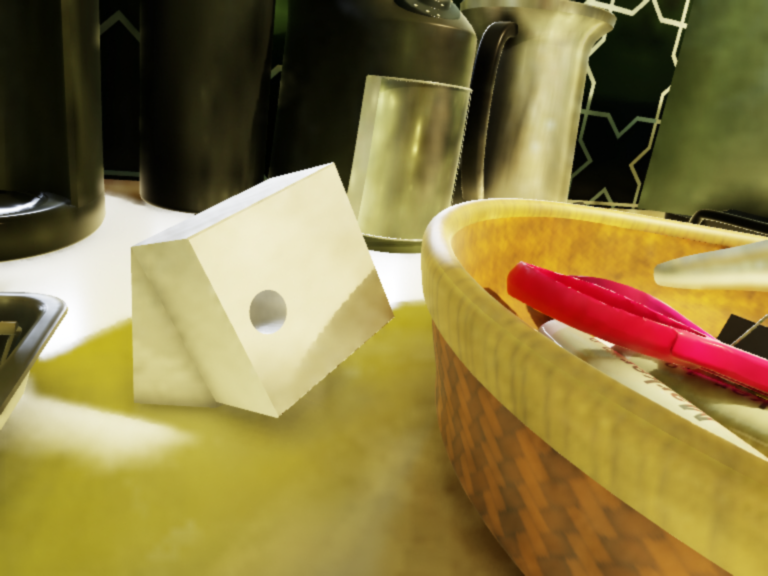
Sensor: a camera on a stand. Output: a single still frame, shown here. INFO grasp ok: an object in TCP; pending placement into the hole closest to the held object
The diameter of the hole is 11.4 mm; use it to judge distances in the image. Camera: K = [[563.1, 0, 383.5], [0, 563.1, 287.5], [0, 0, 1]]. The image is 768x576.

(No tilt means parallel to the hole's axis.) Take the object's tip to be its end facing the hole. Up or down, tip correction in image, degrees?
Up 3.5°
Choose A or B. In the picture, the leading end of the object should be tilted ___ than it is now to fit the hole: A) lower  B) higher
B
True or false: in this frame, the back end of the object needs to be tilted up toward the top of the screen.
False
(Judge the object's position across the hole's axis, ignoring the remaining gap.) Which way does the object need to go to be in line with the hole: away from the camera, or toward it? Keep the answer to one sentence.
It needs to go away from the camera.
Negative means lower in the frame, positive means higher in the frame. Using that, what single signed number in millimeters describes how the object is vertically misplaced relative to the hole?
+7.2 mm
